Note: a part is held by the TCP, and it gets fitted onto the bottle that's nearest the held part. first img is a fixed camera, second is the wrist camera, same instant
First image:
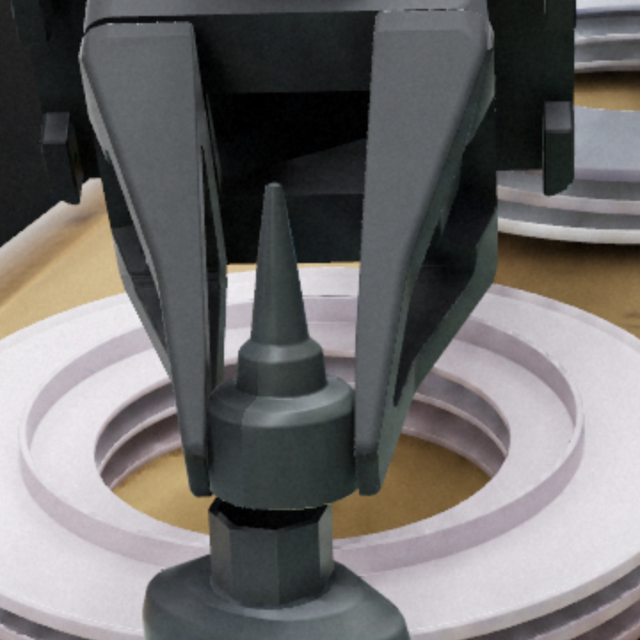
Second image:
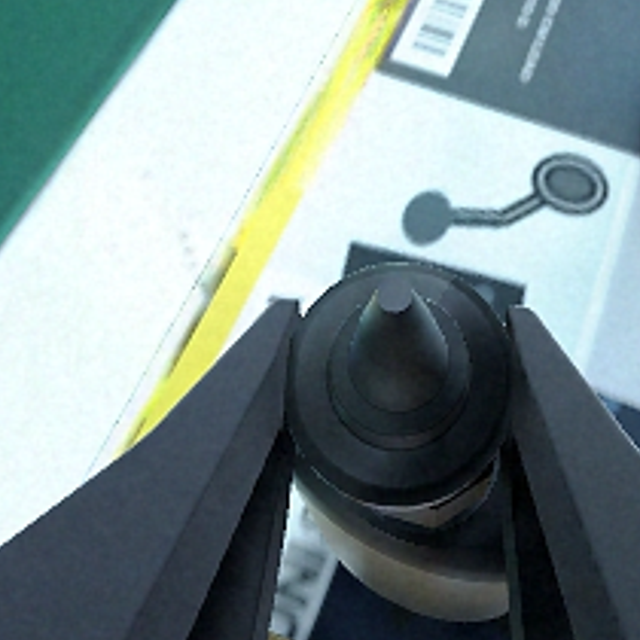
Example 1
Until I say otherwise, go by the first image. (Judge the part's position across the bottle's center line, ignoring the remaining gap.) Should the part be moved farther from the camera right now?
Yes
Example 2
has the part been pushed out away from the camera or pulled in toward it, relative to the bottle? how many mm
pulled in toward the camera, 2 mm
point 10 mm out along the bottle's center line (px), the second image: (424, 399)
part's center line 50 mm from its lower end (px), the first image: (274, 196)
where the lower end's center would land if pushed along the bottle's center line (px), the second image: (401, 406)
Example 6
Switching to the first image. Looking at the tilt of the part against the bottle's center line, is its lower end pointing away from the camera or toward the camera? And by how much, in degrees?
toward, 8 deg
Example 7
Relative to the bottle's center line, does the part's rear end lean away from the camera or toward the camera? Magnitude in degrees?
away, 8 deg
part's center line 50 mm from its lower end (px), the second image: (395, 301)
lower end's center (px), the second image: (401, 395)
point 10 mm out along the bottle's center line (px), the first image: (267, 452)
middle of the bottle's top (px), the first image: (269, 504)
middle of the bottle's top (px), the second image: (424, 421)
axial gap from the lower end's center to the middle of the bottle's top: 5 mm
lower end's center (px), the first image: (285, 483)
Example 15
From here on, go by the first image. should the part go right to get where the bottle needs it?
no
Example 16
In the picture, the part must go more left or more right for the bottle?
More left
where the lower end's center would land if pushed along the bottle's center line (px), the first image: (286, 509)
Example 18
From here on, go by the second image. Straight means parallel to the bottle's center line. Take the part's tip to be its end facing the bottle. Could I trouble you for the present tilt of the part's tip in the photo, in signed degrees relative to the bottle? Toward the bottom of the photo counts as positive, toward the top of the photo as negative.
-8°
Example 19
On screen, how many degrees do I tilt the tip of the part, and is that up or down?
8°, down
